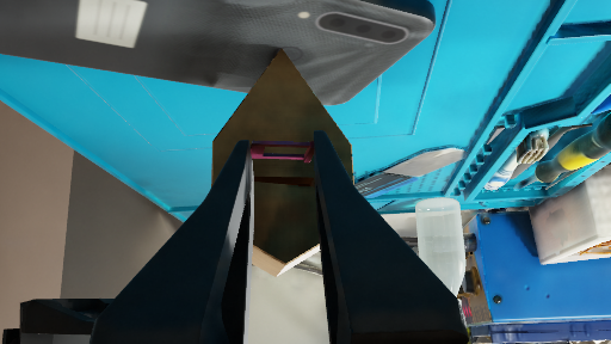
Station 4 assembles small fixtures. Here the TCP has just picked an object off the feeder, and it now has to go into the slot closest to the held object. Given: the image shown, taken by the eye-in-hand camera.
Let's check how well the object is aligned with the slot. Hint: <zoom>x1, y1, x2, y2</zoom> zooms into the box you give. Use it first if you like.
<zoom>220, 100, 350, 230</zoom>
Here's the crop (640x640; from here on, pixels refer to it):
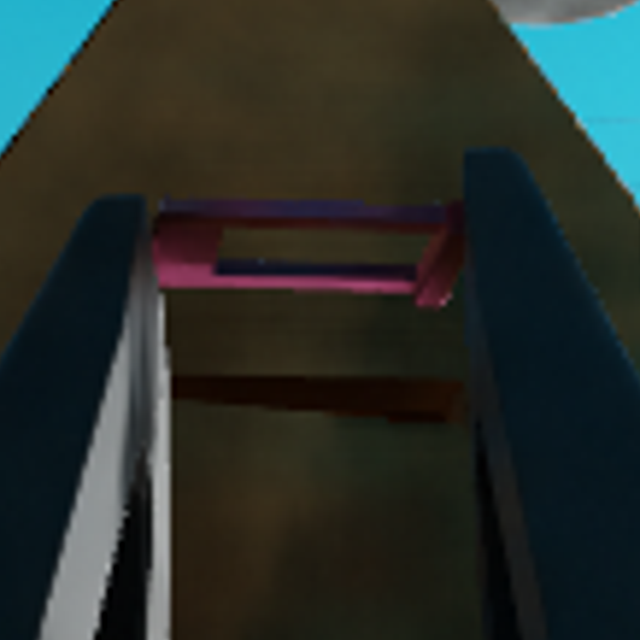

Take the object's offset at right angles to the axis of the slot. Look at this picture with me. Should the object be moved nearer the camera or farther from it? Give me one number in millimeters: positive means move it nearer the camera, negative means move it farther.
+2.6 mm

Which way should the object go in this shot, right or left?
It should go right.

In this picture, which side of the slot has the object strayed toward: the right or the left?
It has strayed toward the left.

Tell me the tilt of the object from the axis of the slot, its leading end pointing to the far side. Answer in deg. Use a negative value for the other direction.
-1
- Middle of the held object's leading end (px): (294, 289)
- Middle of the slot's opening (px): (319, 399)
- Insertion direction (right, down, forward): [-0.16, 0.30, 0.94]
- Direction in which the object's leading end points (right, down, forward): [-0.17, 0.31, 0.94]
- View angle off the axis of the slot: 18°
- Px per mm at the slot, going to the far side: 14.4
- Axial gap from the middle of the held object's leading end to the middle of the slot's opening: 11.1 mm
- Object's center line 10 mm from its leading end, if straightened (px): (313, 234)
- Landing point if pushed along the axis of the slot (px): (275, 343)
